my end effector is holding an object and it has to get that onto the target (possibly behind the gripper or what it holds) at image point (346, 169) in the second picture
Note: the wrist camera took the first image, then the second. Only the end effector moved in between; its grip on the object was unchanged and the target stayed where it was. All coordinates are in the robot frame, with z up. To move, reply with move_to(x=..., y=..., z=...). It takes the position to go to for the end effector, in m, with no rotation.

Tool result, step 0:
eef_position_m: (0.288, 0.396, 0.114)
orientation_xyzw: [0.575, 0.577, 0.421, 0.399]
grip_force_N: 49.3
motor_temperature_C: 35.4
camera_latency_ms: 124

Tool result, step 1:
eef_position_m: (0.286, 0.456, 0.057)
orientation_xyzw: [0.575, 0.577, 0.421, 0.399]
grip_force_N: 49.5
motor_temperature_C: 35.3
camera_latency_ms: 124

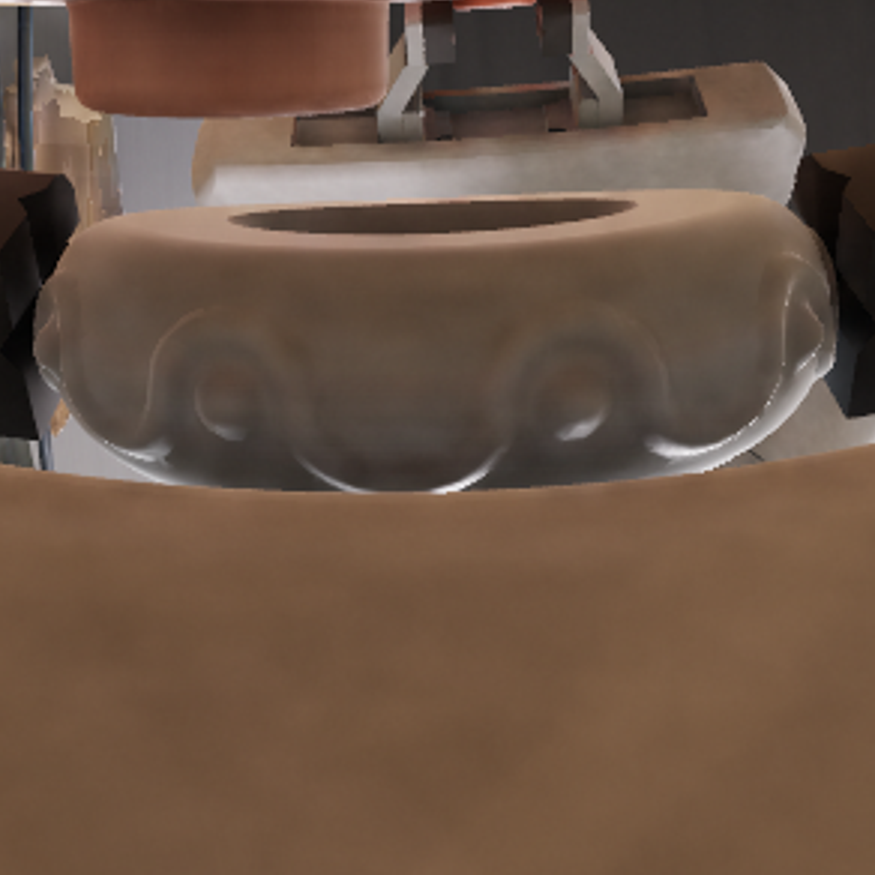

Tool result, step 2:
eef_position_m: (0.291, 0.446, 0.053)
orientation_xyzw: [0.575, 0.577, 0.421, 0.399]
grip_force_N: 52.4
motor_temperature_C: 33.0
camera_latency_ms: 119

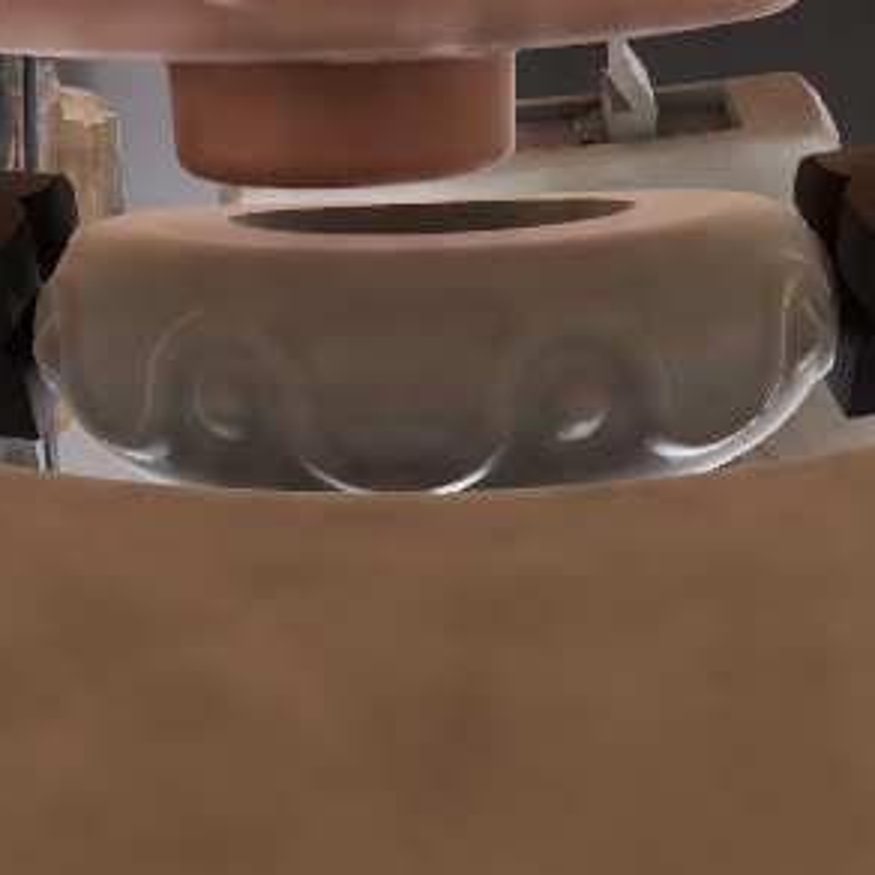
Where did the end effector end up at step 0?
(0.288, 0.396, 0.114)

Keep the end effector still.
move_to(x=0.291, y=0.446, z=0.053)

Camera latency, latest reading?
119 ms
